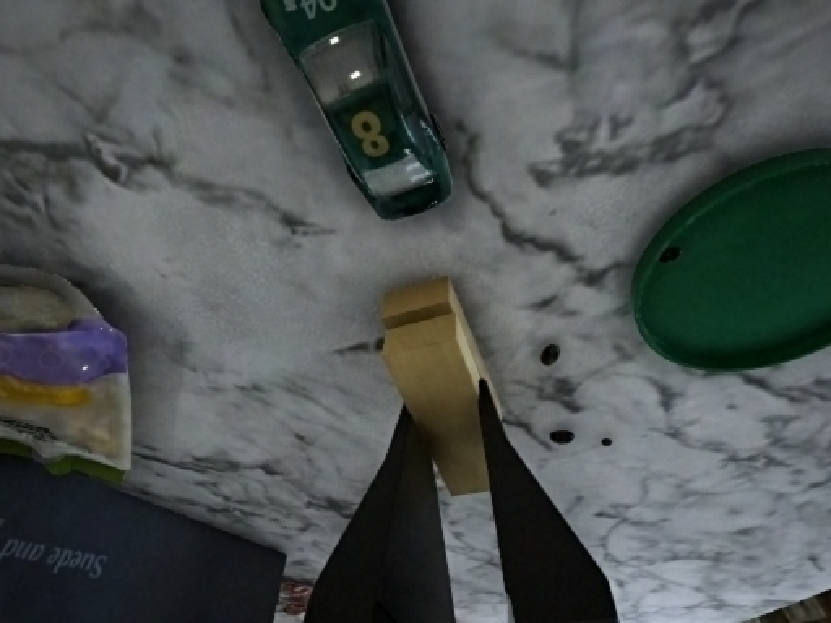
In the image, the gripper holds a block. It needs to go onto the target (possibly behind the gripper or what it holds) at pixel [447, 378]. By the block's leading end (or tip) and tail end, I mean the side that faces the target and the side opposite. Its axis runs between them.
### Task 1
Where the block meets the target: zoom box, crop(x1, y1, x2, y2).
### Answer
crop(310, 210, 570, 470)
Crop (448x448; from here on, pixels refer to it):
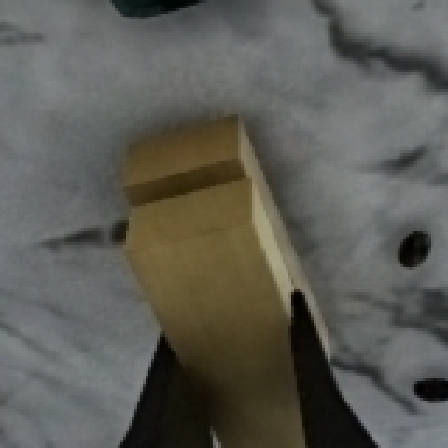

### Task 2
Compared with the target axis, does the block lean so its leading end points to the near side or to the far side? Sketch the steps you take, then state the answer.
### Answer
Leading end at (247, 325)
10 mm back along its center line: (247, 358)
If it were straight, that would be at (248, 363)
The difference has a component of 4.1 px to the near side
At about 2.87 px/mm, that's 4.1 / 2.87 = 1.4 mm
Its tail end leans asin(1.4 / 10) = 8° that way, so its leading end points to the far side
Final answer: far side

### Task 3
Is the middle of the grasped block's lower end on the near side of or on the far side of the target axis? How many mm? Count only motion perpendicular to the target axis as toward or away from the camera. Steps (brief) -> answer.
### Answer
Leading end at (247, 325), target at (237, 290)
Gap along the axis ≈ 8.2 mm
Pushed straight on, it lands at (246, 296)
Its miss has a component of 5.8 px to the far side
Scale that way ≈ 2.9 px/mm
Offset = 5.8 / 2.9 = 2.0 mm
Final answer: 2.0 mm to the far side

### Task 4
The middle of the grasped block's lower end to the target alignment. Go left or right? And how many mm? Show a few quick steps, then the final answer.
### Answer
Leading end at (247, 325), target at (237, 290)
Gap along the axis ≈ 8.2 mm
Pushed straight on, it lands at (246, 296)
Its miss has a component of 8.5 px right
Scale that way ≈ 4.45 px/mm
Offset = 8.5 / 4.45 = 1.9 mm
Final answer: 1.9 mm left

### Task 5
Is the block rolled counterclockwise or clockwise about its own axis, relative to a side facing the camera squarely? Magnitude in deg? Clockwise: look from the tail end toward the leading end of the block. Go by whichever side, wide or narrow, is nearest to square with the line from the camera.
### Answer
17° counterclockwise

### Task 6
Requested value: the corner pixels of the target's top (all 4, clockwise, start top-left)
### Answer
(118, 187), (240, 155), (334, 373), (235, 391)

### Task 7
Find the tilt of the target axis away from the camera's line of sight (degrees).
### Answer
49

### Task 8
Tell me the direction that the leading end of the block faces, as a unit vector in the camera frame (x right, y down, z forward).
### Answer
[0.07, -0.54, 0.84]

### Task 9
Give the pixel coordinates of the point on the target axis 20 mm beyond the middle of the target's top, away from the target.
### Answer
(239, 364)

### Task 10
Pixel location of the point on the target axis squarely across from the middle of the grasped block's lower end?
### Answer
(238, 319)
